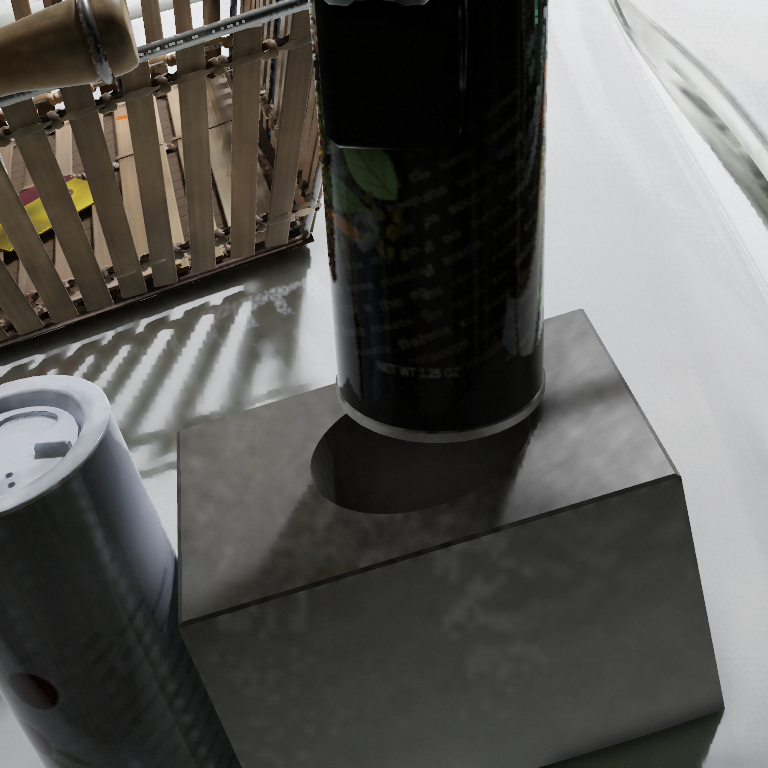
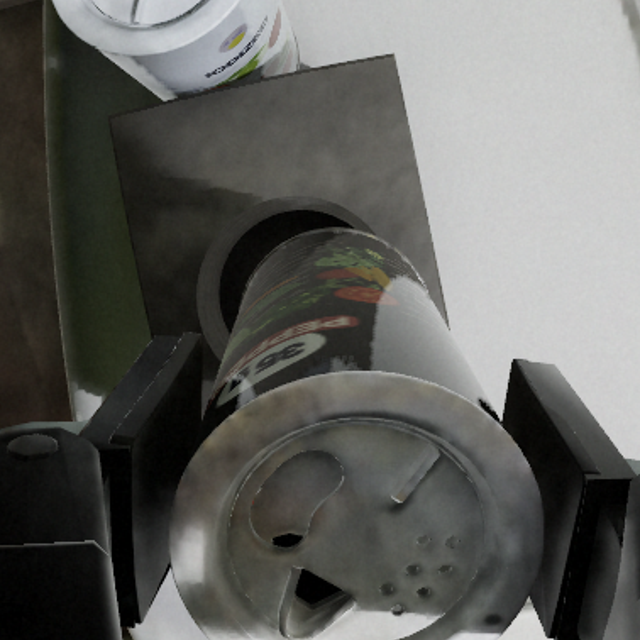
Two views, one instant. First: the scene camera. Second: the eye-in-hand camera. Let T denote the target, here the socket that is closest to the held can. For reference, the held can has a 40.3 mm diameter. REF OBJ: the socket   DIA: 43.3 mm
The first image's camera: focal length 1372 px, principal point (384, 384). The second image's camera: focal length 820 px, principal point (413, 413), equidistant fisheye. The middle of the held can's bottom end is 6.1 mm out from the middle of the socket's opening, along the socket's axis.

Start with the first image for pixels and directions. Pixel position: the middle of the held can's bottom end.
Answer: (440, 386)
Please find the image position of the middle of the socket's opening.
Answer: (419, 441)
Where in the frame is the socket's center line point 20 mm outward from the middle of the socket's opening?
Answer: (392, 354)
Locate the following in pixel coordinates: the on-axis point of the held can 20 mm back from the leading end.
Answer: (437, 294)
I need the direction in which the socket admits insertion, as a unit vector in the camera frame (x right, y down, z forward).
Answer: [0.26, 0.82, 0.51]
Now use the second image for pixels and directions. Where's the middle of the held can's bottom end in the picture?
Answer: (335, 322)
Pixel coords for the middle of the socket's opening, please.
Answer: (295, 296)
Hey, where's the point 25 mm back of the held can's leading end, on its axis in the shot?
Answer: (338, 359)
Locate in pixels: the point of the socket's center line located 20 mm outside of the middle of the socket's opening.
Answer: (291, 298)
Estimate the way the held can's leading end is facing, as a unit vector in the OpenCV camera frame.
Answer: [-0.11, -0.37, 0.92]
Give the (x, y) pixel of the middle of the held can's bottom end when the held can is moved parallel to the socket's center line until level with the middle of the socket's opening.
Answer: (335, 321)
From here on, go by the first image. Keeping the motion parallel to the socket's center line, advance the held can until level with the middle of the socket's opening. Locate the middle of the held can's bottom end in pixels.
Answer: (447, 411)
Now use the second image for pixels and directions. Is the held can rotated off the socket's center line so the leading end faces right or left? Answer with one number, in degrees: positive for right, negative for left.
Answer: -1.0
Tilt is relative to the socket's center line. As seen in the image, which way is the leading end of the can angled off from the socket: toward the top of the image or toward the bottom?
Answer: top
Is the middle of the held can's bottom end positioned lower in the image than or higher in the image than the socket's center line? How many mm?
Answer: Lower, 5.5 mm
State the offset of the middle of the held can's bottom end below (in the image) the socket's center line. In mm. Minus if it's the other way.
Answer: 5.5
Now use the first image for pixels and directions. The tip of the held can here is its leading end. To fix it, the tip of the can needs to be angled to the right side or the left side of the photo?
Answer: It needs to be angled to the right side.
